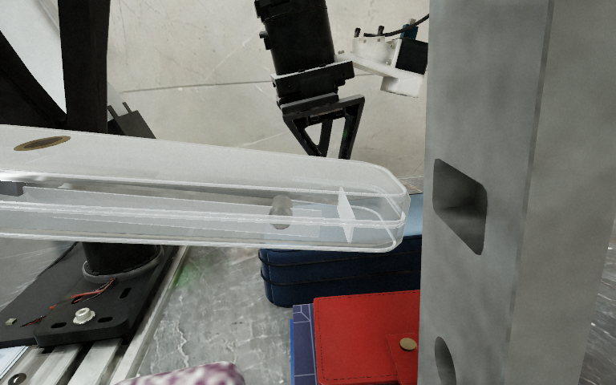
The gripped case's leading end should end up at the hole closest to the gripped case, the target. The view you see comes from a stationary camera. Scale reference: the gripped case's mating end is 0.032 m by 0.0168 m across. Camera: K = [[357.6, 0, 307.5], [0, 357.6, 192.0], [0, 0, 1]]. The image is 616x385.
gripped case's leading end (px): [395, 204]
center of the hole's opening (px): [455, 201]
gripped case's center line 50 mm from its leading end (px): [212, 189]
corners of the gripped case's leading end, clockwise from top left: [388, 165], [416, 193], [404, 251], [379, 212]
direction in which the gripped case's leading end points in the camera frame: [0.99, 0.08, 0.08]
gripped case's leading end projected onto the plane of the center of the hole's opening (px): [453, 199]

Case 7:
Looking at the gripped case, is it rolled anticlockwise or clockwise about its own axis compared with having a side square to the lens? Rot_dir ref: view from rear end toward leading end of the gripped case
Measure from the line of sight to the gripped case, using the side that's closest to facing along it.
clockwise

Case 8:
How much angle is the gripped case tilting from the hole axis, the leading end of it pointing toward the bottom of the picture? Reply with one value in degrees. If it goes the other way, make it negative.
+9

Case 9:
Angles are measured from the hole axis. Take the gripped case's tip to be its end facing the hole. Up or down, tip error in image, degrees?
Down 9°

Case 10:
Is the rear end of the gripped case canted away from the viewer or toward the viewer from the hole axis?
toward

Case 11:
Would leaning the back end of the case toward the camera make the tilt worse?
Yes

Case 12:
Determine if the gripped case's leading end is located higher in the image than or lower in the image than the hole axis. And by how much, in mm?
higher, 0.4 mm
